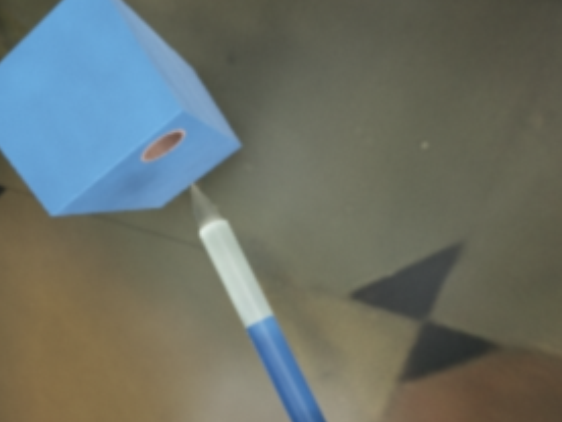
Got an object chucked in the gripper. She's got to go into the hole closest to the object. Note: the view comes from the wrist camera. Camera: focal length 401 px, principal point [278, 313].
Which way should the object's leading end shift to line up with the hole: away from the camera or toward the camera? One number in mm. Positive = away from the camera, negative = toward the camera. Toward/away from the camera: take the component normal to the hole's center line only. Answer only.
2.0

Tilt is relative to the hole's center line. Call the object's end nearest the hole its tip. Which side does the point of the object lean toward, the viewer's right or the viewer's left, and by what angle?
The viewer's right, 7°

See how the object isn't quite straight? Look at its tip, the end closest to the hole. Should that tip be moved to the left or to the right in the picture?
Left

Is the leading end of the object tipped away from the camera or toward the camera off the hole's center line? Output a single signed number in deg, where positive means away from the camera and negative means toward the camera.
15

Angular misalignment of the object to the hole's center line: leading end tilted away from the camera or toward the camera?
away
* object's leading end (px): [191, 183]
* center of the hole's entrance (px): [163, 145]
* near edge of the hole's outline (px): [159, 139]
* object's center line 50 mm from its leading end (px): [257, 316]
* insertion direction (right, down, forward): [-0.55, -0.81, -0.18]
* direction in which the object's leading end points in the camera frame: [-0.45, -0.89, 0.08]
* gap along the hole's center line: 15.2 mm
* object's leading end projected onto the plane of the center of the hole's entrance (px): [163, 143]
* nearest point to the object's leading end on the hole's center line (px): [190, 185]
